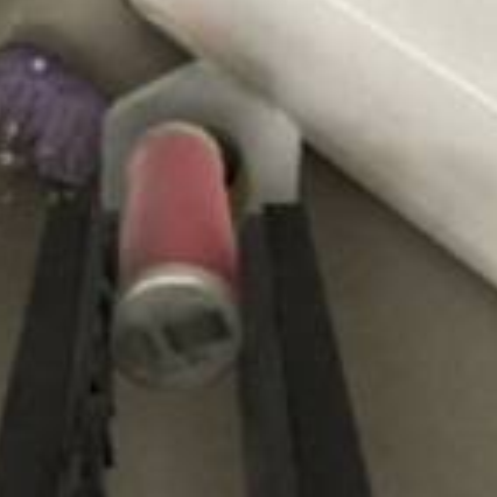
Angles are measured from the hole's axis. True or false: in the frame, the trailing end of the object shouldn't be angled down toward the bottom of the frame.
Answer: True
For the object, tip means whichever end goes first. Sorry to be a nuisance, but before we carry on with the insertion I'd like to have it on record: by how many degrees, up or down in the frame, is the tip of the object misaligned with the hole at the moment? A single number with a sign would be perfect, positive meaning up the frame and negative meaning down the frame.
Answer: +14.6°
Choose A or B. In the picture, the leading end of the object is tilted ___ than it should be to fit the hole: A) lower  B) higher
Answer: B
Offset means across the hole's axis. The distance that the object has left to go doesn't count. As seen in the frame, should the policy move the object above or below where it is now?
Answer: Below
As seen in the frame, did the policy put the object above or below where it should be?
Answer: Above
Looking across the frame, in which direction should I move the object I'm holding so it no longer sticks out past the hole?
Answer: To the right.
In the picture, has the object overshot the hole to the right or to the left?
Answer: It has overshot to the left.
